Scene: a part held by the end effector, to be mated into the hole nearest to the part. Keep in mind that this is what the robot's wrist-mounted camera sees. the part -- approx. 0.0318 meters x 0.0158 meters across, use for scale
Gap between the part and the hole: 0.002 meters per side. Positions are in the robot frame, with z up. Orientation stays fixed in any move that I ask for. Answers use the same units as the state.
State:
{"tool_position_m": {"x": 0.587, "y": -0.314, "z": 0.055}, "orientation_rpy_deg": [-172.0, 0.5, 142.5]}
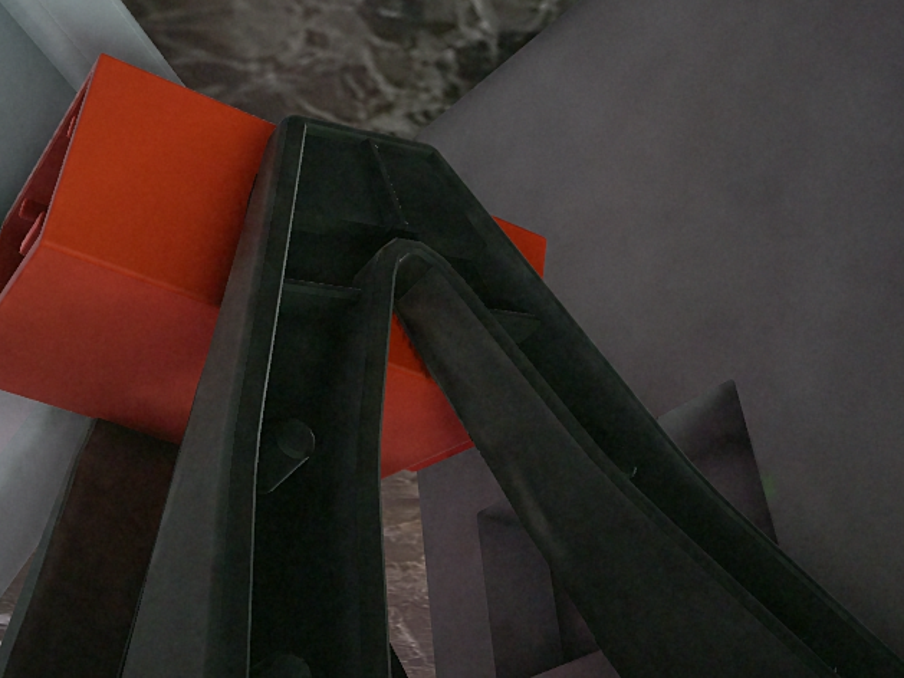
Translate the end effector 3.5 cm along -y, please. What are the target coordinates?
{"x": 0.587, "y": -0.349, "z": 0.055}
